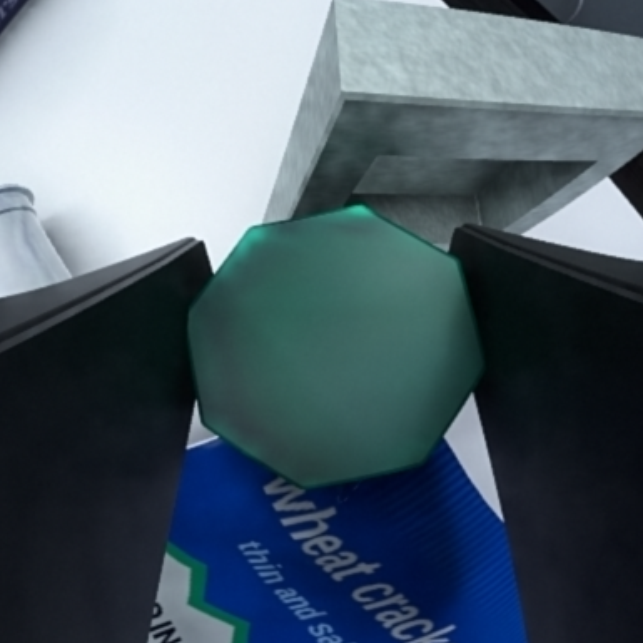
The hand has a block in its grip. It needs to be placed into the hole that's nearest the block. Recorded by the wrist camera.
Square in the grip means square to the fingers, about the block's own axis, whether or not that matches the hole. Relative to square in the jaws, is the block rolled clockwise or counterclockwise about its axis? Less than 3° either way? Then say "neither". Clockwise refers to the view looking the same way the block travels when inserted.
neither

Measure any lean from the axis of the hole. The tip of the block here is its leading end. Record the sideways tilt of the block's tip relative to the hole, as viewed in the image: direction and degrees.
Left, 9°

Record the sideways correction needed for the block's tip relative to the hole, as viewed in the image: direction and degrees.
Right, 9°

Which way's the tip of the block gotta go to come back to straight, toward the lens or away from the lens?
Away

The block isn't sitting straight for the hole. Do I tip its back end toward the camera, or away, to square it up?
Toward

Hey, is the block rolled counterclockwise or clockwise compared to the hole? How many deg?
14° counterclockwise
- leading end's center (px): (312, 241)
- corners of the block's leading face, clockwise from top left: (238, 227), (373, 200), (361, 249), (274, 267)
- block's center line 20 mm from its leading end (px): (335, 354)
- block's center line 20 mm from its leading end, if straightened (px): (314, 356)
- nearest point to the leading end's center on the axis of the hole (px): (448, 232)
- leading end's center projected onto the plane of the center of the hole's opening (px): (312, 219)
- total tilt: 11°
